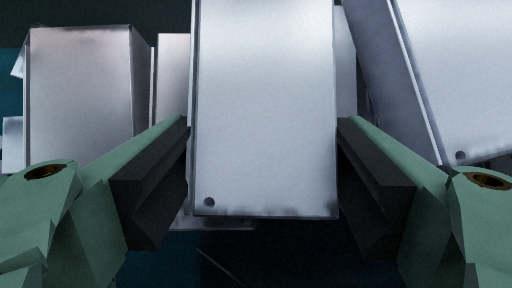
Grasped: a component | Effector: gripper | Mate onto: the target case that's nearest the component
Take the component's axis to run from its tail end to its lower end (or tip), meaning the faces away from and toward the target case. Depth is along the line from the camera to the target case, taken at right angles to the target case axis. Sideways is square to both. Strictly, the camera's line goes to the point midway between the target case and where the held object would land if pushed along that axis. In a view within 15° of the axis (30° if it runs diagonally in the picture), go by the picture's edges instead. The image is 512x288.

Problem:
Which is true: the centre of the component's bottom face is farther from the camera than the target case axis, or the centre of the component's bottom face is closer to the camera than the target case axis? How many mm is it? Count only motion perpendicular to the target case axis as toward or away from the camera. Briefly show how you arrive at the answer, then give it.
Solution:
Lower end at (263, 103), target case at (310, 96)
Gap along the axis ≈ 4.2 mm
Pushed straight on, it lands at (263, 105)
Its miss has a component of 31.8 px closer to the camera
Scale that way ≈ 1.93 px/mm
Offset = 31.8 / 1.93 = 16.5 mm
Answer: closer, 16.5 mm

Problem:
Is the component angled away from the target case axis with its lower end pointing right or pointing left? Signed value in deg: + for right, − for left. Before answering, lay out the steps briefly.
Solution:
Lower end at (263, 103)
30 mm back along its center line: (261, 82)
If it were straight, that would be at (268, 83)
The difference has a component of 6.7 px left
At about 2.73 px/mm, that's 6.7 / 2.73 = 2.5 mm
Its tail end leans asin(2.5 / 30) = 5° that way, so its lower end points right
Answer: 5

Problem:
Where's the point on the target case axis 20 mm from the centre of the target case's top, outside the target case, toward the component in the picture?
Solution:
(321, 84)

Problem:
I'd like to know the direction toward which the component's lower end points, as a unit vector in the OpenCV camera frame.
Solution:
[0.06, 0.09, 0.99]

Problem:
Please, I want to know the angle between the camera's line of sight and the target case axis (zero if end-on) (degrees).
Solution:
20 deg

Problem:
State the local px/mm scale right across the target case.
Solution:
2.0

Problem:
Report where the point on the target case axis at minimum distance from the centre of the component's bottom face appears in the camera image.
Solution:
(312, 94)
